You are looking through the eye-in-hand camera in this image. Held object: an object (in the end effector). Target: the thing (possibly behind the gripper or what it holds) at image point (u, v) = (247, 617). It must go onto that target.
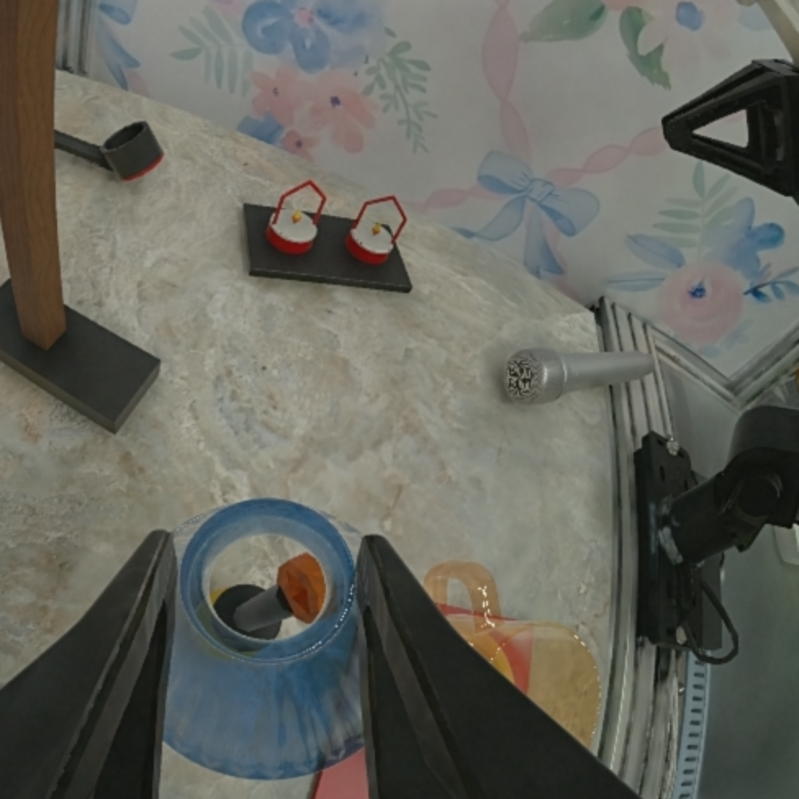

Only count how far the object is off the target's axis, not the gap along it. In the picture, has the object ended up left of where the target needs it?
Yes
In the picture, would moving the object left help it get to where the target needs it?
No
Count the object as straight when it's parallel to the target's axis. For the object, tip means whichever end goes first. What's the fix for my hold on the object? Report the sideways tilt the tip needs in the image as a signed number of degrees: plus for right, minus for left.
-14°
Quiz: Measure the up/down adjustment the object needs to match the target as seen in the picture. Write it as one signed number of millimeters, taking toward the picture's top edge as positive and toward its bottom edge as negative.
+10.5 mm
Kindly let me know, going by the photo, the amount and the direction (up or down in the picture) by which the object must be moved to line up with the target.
Up, 10.5 mm
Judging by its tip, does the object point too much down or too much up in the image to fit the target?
down
